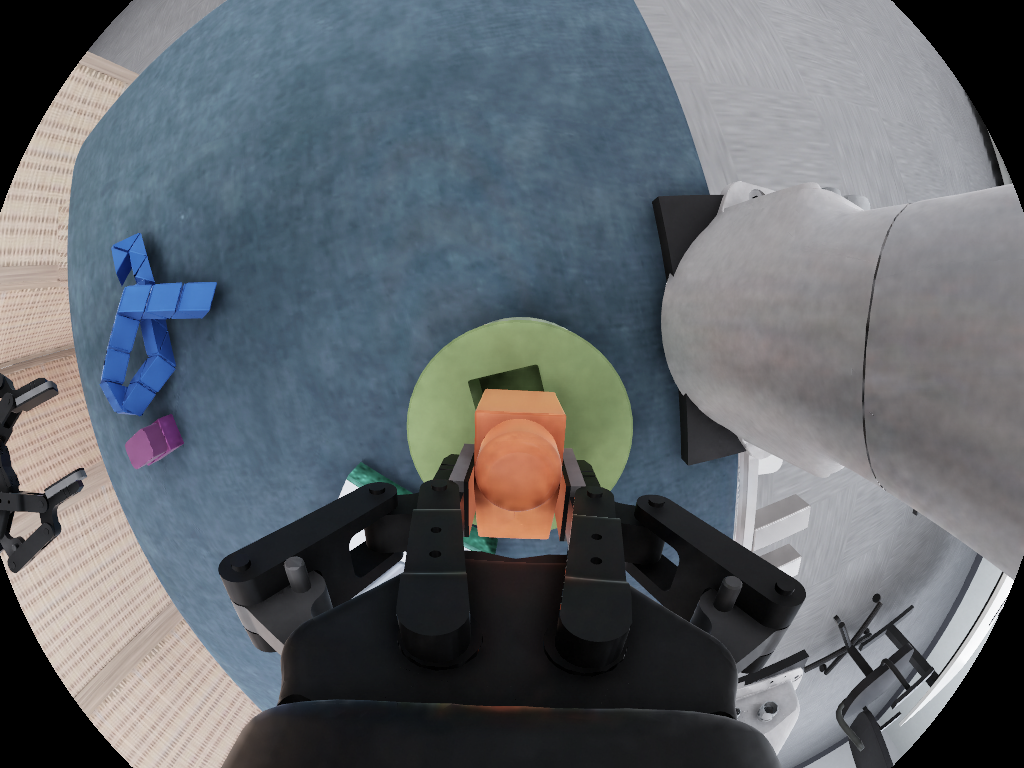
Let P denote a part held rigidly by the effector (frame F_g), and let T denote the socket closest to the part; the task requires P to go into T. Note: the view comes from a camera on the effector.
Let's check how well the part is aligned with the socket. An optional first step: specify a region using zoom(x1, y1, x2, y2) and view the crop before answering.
zoom(350, 340, 640, 630)
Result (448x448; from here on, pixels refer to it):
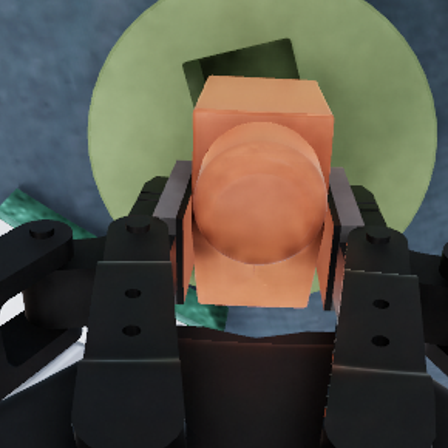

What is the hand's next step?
Roll the part 16° anticlockwise, as seen from its rear end. Move the part 6 mm nearer to the camera. Then guide it straight in.

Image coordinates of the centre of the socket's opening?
(261, 151)

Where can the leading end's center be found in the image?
(258, 182)

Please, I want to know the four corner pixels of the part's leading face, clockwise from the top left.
(208, 74), (318, 79), (303, 276), (205, 272)

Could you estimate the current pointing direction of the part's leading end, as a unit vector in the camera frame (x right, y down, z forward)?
[0.03, -0.19, 0.98]

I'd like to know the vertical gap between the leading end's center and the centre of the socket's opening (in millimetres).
12 mm

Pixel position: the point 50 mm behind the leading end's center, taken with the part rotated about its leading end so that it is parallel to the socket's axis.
(252, 272)

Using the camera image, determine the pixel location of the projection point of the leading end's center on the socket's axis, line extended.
(260, 165)

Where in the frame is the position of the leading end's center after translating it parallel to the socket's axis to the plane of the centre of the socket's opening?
(259, 168)

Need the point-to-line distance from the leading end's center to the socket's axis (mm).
6 mm
